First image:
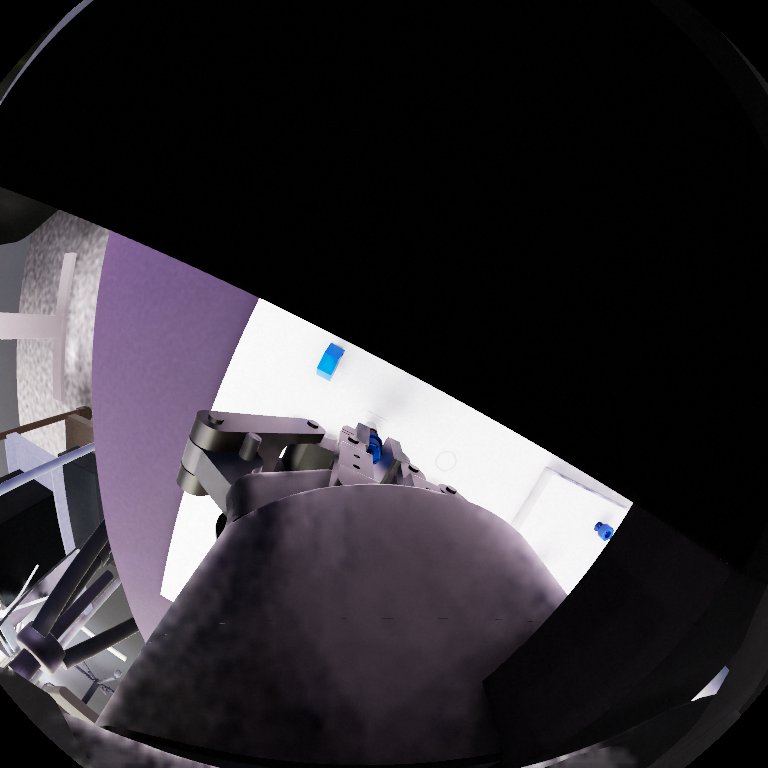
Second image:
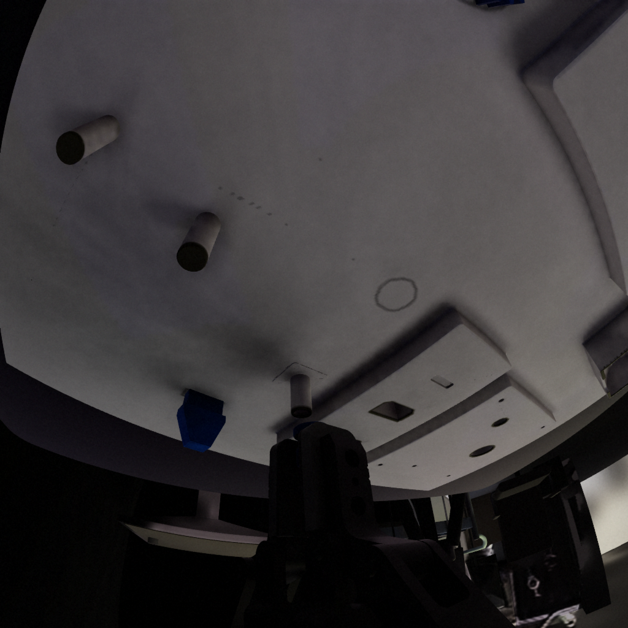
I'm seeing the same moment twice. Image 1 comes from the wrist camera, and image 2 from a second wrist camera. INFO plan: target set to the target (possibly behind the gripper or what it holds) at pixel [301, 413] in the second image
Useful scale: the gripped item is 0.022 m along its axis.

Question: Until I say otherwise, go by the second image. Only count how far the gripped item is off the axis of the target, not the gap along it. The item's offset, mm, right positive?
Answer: 3.5 mm
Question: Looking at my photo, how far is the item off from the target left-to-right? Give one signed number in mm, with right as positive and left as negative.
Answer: +3.5 mm
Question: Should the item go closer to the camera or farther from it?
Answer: Closer
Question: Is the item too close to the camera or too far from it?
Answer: Too far
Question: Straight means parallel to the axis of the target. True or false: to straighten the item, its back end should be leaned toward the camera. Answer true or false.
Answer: true
